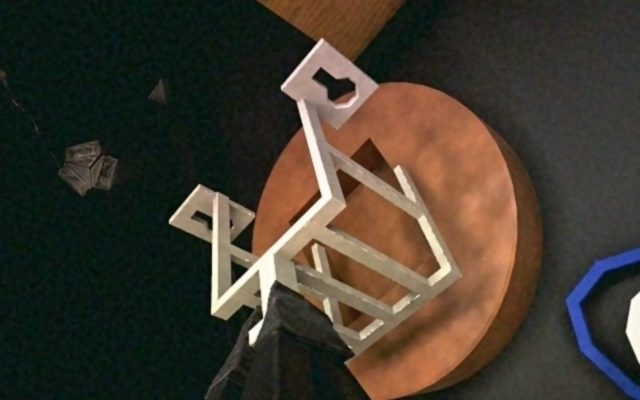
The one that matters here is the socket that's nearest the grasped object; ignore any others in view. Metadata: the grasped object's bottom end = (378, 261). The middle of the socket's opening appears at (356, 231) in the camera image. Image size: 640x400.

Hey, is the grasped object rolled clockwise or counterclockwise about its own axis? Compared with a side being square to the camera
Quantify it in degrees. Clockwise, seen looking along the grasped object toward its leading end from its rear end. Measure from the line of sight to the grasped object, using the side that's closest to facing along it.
clockwise, 30.7°
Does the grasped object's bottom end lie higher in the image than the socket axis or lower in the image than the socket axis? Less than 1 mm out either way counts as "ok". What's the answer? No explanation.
lower
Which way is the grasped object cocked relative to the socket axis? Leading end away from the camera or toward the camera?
toward
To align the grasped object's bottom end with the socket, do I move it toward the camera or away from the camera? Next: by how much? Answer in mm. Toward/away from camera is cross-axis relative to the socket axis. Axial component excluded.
away, 27.1 mm
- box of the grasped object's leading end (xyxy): [320, 170, 463, 365]
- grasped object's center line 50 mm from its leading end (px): (299, 218)
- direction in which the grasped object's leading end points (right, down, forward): [0.74, 0.44, 0.51]
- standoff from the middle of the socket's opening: 12.6 mm
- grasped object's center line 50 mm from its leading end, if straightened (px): (309, 248)
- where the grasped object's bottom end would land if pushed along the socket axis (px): (392, 264)
